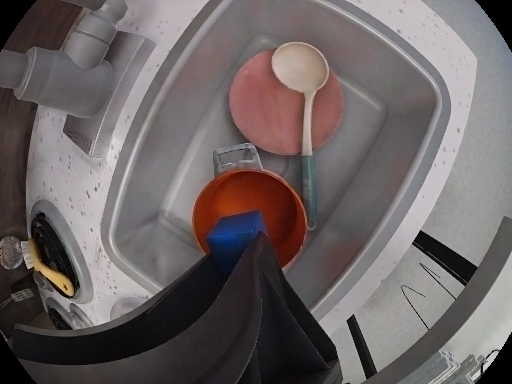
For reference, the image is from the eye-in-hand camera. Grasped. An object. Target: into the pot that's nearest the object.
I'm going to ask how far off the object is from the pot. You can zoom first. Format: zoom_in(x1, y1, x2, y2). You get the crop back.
zoom_in(140, 120, 370, 350)
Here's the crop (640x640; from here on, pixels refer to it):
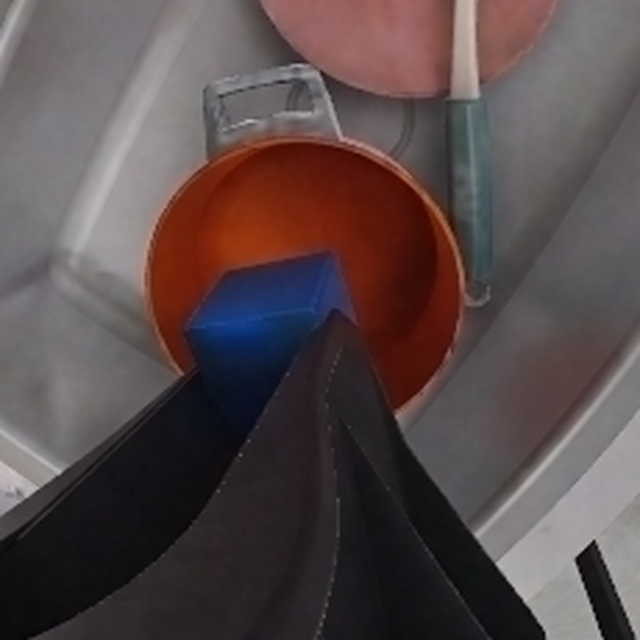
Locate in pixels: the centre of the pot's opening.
(299, 302)
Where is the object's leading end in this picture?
(294, 311)
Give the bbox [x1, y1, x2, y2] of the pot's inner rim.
[151, 142, 459, 434]
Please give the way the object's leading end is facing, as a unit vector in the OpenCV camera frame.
[0.15, -0.31, 0.94]
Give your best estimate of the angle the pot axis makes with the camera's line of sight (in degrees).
23
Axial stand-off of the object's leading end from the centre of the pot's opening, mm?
8.8 mm
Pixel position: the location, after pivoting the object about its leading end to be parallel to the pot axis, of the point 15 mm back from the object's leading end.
(285, 337)
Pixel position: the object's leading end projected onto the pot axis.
(295, 315)
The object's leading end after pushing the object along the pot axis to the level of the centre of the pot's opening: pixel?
(299, 298)
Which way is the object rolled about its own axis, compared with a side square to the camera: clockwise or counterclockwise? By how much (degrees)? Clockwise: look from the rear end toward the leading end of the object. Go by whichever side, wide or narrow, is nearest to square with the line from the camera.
36° counterclockwise
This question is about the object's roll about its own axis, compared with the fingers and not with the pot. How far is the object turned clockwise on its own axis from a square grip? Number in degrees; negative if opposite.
+12
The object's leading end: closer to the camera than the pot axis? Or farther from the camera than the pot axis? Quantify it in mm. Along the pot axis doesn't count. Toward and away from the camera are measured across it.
1.1 mm closer
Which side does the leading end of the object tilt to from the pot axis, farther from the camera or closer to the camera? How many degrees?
8° closer
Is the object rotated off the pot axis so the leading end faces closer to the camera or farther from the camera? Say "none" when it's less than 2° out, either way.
Closer
